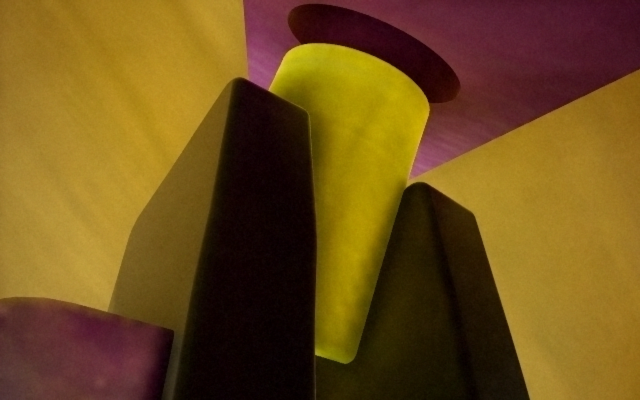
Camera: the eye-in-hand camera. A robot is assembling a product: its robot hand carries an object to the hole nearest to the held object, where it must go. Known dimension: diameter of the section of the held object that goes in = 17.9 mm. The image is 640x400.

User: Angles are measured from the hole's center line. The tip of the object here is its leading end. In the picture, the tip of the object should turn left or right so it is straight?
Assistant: right

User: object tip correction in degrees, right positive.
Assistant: 2.8

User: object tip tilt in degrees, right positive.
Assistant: -2.8

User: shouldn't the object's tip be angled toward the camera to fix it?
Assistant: yes

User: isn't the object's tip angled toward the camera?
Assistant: no
